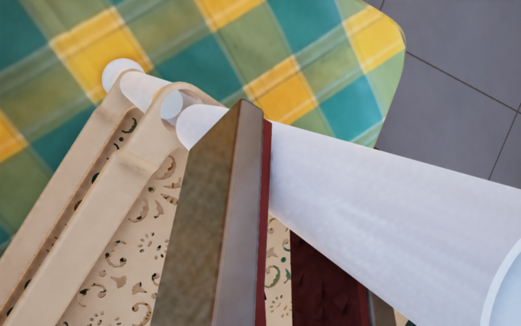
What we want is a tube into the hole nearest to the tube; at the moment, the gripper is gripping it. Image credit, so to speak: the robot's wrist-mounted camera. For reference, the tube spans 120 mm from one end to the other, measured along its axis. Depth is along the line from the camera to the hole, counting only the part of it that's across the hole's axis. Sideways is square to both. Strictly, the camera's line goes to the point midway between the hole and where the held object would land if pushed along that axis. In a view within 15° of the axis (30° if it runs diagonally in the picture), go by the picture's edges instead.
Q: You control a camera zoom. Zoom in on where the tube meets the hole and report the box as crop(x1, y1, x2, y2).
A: crop(150, 60, 260, 170)
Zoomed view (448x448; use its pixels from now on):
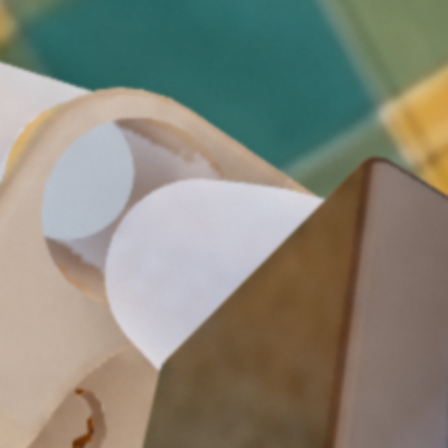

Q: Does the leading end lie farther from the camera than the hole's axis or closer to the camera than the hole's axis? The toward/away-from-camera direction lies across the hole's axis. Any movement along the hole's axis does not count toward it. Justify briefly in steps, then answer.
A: Leading end at (197, 273), hole at (138, 214)
Gap along the axis ≈ 12.0 mm
Pushed straight in, it lands at (160, 250)
Its miss has a component of 37.7 px farther from the camera
Scale that way ≈ 11.49 px/mm
Offset = 37.7 / 11.49 = 3.3 mm
Answer: Farther

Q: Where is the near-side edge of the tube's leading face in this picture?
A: (116, 225)

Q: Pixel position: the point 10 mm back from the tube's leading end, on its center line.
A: (233, 291)

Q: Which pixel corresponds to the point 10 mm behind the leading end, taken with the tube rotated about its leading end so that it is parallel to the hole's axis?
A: (233, 295)

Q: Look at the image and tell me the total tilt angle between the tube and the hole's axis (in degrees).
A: 2°
